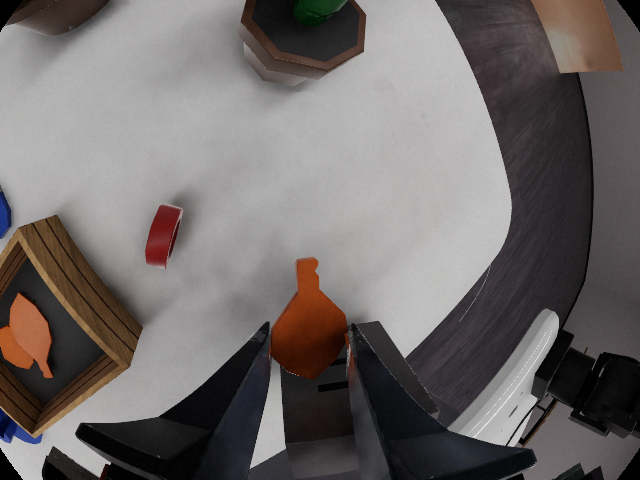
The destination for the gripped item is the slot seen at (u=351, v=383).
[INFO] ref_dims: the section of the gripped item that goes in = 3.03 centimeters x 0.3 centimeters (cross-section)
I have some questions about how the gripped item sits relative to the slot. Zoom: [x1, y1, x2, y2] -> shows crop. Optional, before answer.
[220, 250, 450, 480]
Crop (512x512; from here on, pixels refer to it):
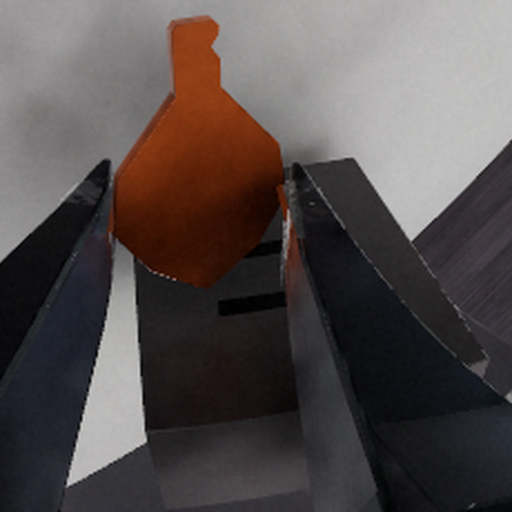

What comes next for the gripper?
Roll the gripped item 12° clockwise, as seen from its rear end. Shift the gripped item 17.6 mm right and 2.2 mm away from the camera. Then push it straight in.

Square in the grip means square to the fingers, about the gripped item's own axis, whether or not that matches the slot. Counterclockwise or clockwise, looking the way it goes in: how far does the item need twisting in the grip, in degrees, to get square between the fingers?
clockwise, 23 degrees

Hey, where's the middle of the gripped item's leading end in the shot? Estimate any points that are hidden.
(206, 285)

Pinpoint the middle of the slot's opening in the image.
(291, 297)

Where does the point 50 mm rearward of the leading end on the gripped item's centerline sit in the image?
(194, 64)

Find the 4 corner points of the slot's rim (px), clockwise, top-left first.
(214, 301), (359, 276), (366, 290), (218, 316)

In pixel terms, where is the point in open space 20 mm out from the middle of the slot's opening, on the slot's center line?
(294, 227)

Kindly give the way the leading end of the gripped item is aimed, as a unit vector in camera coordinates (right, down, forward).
[0.03, 0.96, 0.27]

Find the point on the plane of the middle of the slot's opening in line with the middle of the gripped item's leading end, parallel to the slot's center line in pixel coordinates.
(207, 306)

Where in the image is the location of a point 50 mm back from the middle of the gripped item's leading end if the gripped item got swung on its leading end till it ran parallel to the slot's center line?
(191, 62)
